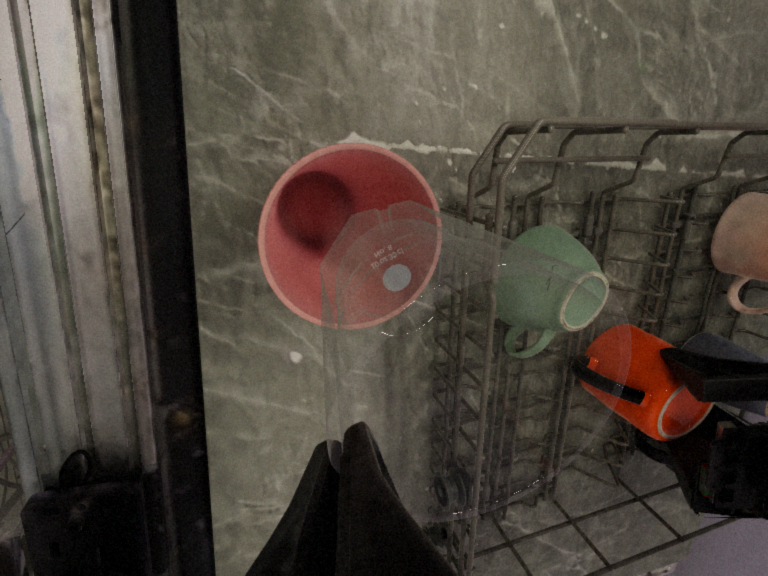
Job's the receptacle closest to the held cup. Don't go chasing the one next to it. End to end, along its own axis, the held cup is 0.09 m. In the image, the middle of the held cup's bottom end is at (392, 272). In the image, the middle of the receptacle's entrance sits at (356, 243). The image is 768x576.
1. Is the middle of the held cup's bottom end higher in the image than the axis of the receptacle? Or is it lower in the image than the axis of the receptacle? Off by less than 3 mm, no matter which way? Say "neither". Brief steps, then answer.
Leading end at (392, 272), receptacle at (356, 243)
Gap along the axis ≈ 15.3 mm
Pushed straight in, it lands at (382, 263)
Its miss has a component of 22.6 px down in the image
Scale that way ≈ 2.06 px/mm
Offset = 22.6 / 2.06 = 11.0 mm
Final answer: Lower

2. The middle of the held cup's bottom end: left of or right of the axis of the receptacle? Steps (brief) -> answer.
Leading end at (392, 272), receptacle at (356, 243)
Gap along the axis ≈ 15.3 mm
Pushed straight in, it lands at (382, 263)
Its miss has a component of 25.7 px right
Scale that way ≈ 2.03 px/mm
Offset = 25.7 / 2.03 = 12.7 mm
Final answer: Right

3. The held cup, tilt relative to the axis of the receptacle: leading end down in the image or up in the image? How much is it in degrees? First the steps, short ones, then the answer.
Leading end at (392, 272)
50 mm back along its center line: (433, 330)
If it were straight, that would be at (441, 311)
The difference has a component of 18.9 px down in the image
At about 2.73 px/mm, that's 18.9 / 2.73 = 6.9 mm
Its rear end leans asin(6.9 / 50) = 8° that way, so its leading end points up in the image
Final answer: Up, 8°

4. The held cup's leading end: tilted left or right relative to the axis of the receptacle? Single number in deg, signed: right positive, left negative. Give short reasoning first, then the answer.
Leading end at (392, 272)
50 mm back along its center line: (433, 330)
If it were straight, that would be at (441, 311)
The difference has a component of 6.4 px left
At about 2.72 px/mm, that's 6.4 / 2.72 = 2.4 mm
Its rear end leans asin(2.4 / 50) = 3° that way, so its leading end points right
Final answer: 3

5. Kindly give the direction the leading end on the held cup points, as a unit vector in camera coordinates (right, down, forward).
[-0.26, -0.43, 0.86]

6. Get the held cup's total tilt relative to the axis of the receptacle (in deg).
8°
